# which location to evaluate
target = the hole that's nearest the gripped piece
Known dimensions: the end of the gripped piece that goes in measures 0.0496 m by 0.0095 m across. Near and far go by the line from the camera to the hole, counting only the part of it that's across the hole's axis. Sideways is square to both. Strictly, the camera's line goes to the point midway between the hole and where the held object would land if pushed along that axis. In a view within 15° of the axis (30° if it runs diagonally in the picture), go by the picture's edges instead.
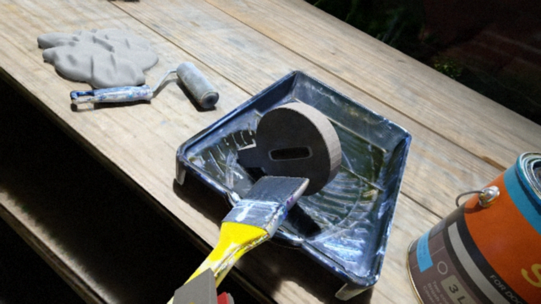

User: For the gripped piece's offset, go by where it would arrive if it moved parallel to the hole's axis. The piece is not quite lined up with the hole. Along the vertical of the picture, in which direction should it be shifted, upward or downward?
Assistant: Upward

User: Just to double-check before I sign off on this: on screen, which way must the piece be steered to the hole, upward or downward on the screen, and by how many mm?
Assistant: Upward, 19 mm

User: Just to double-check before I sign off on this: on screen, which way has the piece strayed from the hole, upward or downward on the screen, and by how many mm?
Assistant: Downward, 19 mm

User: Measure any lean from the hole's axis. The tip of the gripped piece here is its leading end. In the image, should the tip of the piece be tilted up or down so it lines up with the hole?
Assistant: down

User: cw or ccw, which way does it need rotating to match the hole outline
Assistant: ccw

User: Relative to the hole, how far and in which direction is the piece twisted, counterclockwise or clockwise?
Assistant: It's twisted 9° clockwise.

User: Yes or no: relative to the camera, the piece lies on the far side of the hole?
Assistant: No

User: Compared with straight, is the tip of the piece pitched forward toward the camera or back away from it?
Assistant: The tip is pitched back away from the camera.
